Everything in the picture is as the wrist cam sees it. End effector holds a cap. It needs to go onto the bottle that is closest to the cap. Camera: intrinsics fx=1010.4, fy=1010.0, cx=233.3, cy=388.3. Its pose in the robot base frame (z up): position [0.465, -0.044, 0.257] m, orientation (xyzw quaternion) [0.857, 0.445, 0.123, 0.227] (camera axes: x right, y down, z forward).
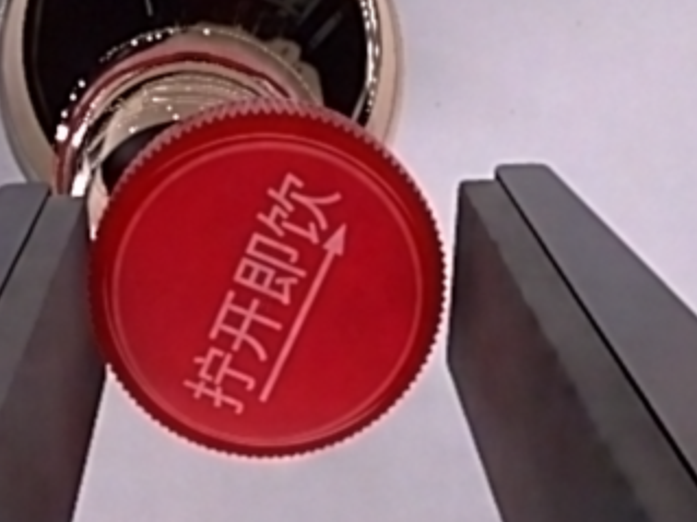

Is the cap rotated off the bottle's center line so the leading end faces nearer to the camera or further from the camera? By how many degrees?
10 deg further
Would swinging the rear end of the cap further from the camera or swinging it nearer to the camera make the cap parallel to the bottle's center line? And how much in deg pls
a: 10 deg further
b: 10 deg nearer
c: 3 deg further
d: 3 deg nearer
a
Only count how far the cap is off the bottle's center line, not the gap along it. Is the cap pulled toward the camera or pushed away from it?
pulled
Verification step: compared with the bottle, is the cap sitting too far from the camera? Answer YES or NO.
NO
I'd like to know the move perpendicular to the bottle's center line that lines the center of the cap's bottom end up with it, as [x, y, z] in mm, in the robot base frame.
[-3.6, -6.4, 0.0]
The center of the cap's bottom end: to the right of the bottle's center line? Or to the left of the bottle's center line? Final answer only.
Right
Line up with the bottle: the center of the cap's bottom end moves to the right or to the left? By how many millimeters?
7 mm left
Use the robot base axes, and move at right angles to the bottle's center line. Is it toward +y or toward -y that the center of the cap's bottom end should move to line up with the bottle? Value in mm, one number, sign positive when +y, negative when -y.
-6
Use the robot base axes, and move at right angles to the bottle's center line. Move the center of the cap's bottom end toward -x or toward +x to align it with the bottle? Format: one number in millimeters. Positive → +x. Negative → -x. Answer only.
-4
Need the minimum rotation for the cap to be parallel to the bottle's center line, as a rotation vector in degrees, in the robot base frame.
[5, 9, 0]
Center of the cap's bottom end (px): (264, 264)
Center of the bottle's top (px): (188, 227)
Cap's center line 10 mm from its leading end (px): (266, 291)
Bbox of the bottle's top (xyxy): [66, 104, 312, 336]
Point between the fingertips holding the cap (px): (273, 280)
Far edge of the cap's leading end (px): (261, 415)
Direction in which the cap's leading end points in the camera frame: [0.01, -0.34, 0.94]
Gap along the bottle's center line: 12 mm
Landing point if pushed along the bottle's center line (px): (260, 219)
